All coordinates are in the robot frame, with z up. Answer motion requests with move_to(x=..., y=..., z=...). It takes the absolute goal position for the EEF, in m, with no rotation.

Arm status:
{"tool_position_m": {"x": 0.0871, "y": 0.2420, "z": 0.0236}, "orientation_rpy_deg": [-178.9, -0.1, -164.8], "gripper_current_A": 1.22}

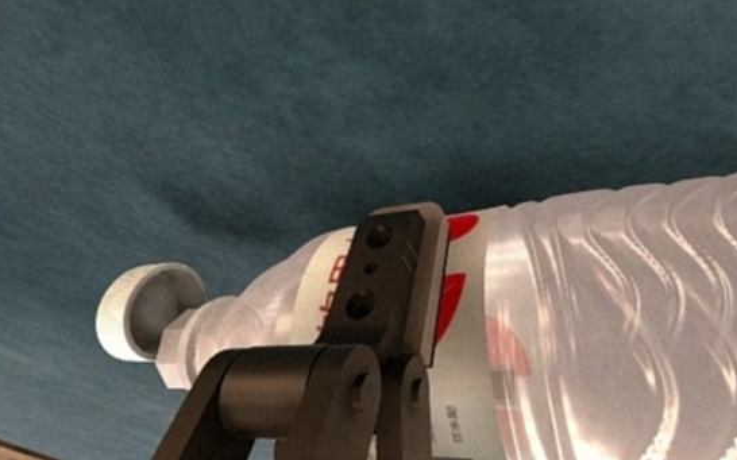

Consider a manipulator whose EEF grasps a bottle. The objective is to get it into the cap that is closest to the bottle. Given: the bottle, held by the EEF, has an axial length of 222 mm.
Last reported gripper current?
1.22 A
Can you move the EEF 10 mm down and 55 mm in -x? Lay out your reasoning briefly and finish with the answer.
Now at {"x": 0.0871, "y": 0.2420, "z": 0.0236}
Move by {"x": -0.0550, "y": 0.0000, "z": -0.0100}
x: 0.0871 - 0.0550 = 0.0321
y: 0.2420 + 0.0000 = 0.2420
z: 0.0236 - 0.0100 = 0.0136
Answer: move_to(x=0.0321, y=0.2420, z=0.0136)
